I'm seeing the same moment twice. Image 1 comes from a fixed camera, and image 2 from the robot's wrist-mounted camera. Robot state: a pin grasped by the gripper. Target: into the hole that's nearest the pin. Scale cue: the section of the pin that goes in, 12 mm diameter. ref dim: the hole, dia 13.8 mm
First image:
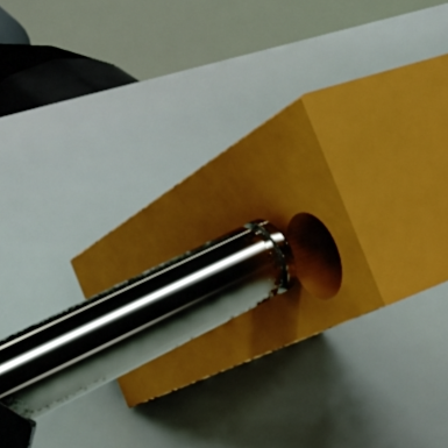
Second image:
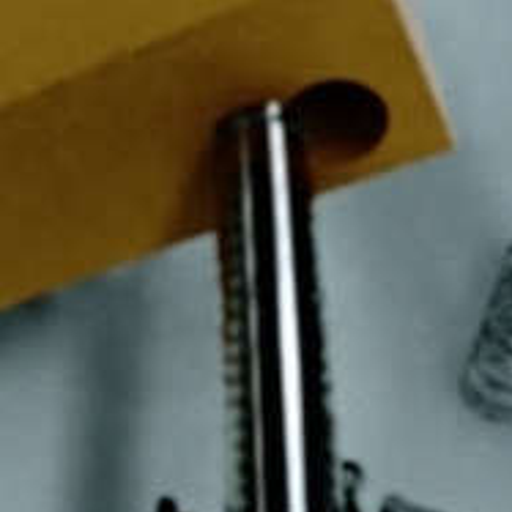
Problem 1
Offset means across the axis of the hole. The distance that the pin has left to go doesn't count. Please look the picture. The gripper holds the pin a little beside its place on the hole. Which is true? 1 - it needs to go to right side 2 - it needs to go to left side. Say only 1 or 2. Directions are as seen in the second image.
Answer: 1
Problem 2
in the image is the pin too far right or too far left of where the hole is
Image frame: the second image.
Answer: too far left
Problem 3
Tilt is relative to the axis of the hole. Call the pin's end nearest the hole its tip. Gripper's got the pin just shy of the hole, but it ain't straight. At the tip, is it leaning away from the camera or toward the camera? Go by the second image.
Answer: Toward
